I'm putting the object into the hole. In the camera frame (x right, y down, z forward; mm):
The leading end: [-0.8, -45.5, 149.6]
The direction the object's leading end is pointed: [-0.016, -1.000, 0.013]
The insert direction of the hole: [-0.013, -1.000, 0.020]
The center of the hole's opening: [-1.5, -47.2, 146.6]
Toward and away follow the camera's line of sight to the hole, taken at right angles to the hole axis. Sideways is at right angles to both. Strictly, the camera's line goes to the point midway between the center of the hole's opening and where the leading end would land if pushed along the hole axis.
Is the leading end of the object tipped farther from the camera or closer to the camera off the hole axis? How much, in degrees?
0.4° closer

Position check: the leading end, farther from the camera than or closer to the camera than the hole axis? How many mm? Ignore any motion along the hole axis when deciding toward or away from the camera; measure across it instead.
3.0 mm farther

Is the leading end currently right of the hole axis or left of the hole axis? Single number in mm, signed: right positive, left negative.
+0.7
